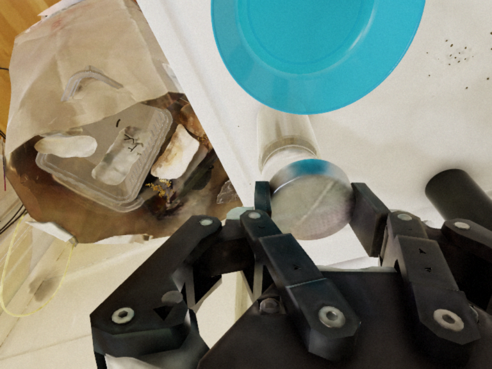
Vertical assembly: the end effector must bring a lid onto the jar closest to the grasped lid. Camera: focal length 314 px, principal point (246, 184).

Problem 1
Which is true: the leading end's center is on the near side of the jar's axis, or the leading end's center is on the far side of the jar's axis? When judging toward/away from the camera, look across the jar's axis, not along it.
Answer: near side

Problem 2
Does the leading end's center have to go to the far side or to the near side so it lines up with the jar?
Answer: far side

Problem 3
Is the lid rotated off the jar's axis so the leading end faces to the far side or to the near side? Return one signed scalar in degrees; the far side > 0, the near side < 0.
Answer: -1

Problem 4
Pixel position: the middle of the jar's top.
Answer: (292, 180)

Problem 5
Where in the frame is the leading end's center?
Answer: (307, 193)

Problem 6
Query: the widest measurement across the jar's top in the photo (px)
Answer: 62

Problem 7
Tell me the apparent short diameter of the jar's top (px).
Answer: 50

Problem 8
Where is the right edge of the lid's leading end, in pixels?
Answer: (349, 185)

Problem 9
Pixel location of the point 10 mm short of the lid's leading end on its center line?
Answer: (310, 205)

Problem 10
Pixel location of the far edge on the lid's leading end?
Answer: (312, 222)

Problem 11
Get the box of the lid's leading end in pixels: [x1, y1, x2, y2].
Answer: [265, 158, 349, 223]

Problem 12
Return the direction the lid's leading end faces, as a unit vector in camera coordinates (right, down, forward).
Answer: [0.02, -0.61, 0.79]

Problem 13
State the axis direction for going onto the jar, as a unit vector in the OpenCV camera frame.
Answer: [0.01, -0.59, 0.80]

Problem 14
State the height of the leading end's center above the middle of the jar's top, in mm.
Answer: 26.2

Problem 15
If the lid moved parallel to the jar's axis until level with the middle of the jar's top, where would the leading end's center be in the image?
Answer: (301, 166)

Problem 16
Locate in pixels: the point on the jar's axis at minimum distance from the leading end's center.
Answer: (297, 207)
